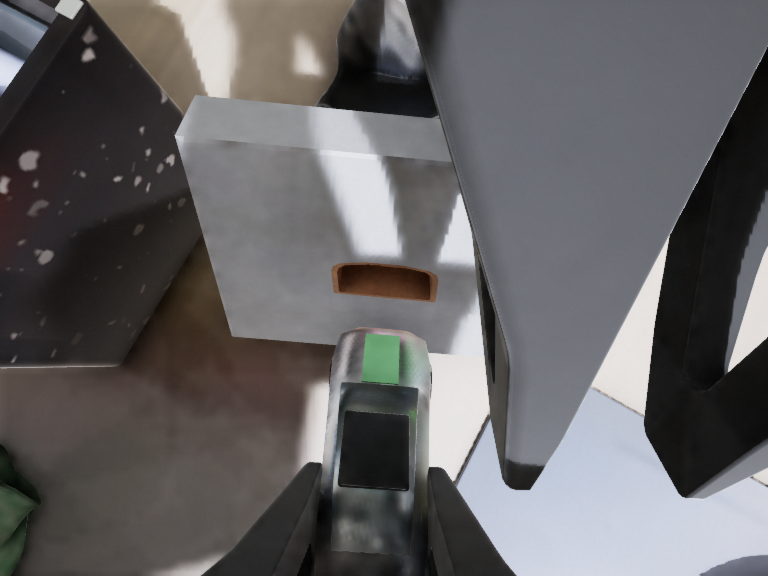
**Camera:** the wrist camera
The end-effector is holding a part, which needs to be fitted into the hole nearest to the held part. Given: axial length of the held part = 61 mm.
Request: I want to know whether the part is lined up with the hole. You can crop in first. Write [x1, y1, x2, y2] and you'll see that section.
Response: [210, 166, 620, 576]
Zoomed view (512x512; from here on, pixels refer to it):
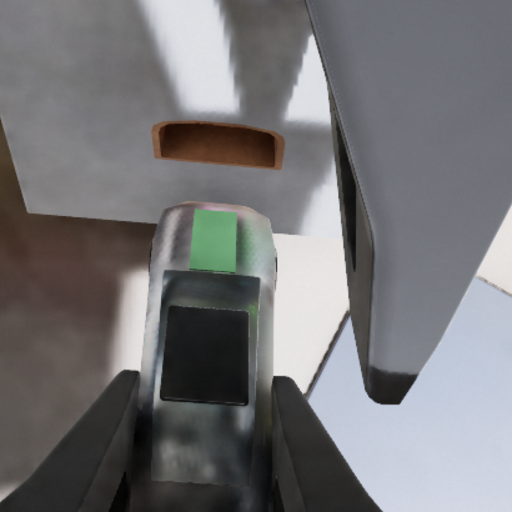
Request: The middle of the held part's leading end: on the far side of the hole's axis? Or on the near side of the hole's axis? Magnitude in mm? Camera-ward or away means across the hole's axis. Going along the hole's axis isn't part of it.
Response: 4.2 mm to the far side
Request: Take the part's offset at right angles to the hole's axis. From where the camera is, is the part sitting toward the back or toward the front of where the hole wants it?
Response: back
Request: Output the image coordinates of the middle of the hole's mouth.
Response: [219, 144]
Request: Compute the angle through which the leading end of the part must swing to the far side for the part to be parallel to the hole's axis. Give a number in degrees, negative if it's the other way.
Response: -1.2
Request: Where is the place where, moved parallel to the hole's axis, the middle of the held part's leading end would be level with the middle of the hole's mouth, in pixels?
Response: [219, 156]
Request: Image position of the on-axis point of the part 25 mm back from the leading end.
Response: [210, 323]
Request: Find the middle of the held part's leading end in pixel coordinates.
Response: [216, 208]
